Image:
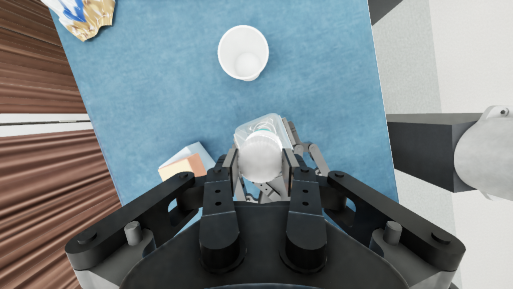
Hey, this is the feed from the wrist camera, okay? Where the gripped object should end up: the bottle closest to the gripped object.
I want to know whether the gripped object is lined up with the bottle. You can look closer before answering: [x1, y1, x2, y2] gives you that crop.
[210, 120, 310, 220]
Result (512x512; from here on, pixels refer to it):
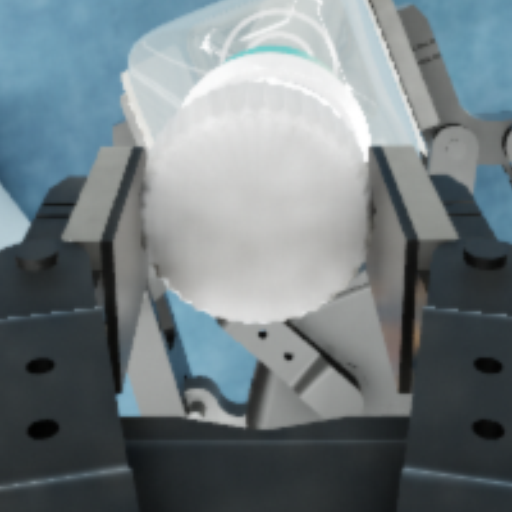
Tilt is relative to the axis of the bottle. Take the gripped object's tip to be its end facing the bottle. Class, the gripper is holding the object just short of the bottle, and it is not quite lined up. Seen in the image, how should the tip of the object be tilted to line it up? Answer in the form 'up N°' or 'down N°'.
down 12°
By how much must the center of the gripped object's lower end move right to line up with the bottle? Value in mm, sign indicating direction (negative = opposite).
2
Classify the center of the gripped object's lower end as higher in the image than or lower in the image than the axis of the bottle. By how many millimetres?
2 mm lower
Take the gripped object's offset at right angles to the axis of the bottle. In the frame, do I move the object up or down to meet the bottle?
up
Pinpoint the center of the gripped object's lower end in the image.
[255, 186]
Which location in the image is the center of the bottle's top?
[268, 169]
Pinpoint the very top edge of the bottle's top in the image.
[268, 79]
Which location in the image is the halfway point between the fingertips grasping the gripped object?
[257, 217]
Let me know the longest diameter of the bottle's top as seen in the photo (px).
178
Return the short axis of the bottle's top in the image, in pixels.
174
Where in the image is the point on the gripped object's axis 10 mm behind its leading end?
[256, 212]
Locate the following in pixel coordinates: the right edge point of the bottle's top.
[358, 169]
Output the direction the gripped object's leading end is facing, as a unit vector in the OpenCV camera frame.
[0.02, -0.35, 0.94]
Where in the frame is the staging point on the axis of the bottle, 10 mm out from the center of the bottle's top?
[267, 181]
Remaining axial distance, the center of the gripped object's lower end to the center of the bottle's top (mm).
Can't tell exactly when looking along the axis: probably 3 to 21 mm. A side view would help.
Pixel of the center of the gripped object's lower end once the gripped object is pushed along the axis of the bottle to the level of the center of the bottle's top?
[256, 178]
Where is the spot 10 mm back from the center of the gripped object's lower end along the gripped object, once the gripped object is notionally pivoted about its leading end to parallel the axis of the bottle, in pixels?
[254, 199]
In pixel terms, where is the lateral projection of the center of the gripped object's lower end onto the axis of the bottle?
[267, 176]
